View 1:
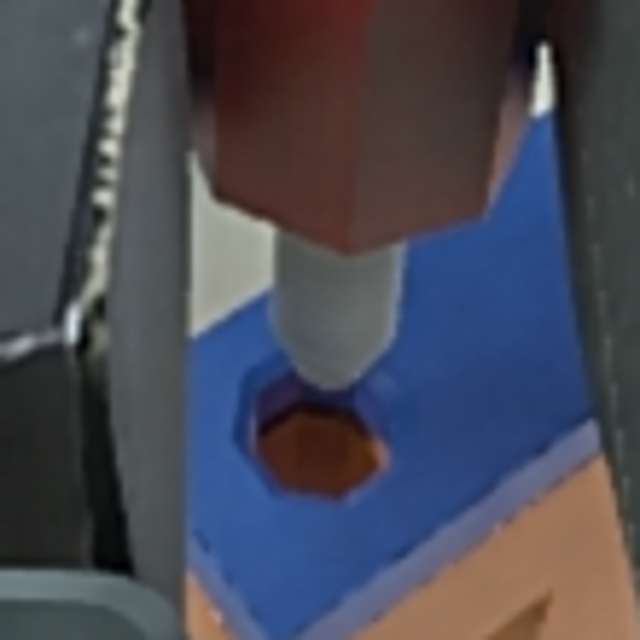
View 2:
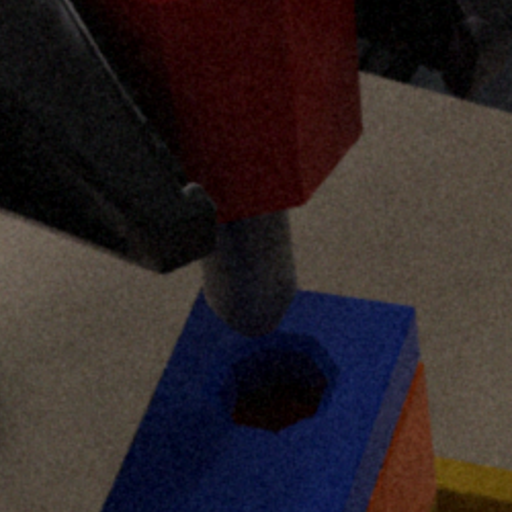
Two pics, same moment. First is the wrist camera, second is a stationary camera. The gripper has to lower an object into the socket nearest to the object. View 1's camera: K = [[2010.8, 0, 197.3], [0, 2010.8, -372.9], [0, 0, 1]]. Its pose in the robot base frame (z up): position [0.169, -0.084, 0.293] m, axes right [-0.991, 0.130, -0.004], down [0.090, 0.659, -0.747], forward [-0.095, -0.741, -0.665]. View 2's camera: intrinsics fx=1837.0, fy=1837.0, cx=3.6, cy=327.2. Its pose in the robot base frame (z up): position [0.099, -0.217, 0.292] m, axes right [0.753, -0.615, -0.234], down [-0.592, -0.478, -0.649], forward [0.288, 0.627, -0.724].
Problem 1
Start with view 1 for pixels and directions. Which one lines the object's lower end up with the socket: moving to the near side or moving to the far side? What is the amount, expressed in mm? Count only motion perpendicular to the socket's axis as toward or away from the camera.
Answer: 0 mm

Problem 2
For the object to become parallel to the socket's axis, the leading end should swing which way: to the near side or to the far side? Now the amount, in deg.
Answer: 5 degrees to the far side

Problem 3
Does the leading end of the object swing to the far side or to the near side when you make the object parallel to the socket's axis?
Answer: Far side
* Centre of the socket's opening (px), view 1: [321, 421]
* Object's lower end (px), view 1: [329, 357]
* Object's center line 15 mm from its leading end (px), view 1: [342, 190]
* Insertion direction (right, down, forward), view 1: [0.00, 0.75, 0.66]
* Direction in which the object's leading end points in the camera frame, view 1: [-0.01, 0.80, 0.60]
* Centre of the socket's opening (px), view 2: [270, 380]
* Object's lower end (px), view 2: [255, 317]
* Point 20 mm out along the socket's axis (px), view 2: [234, 205]
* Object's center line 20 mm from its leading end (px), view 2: [228, 142]
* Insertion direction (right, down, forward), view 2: [0.23, 0.65, 0.72]
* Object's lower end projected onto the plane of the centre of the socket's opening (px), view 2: [268, 380]
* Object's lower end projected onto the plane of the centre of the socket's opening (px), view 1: [324, 423]

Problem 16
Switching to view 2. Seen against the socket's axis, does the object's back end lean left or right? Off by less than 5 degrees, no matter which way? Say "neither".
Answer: neither

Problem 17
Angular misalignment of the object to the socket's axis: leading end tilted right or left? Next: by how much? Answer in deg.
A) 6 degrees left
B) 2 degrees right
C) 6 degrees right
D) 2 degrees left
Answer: D

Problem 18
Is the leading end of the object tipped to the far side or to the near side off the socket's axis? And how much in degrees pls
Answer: 5 degrees to the far side
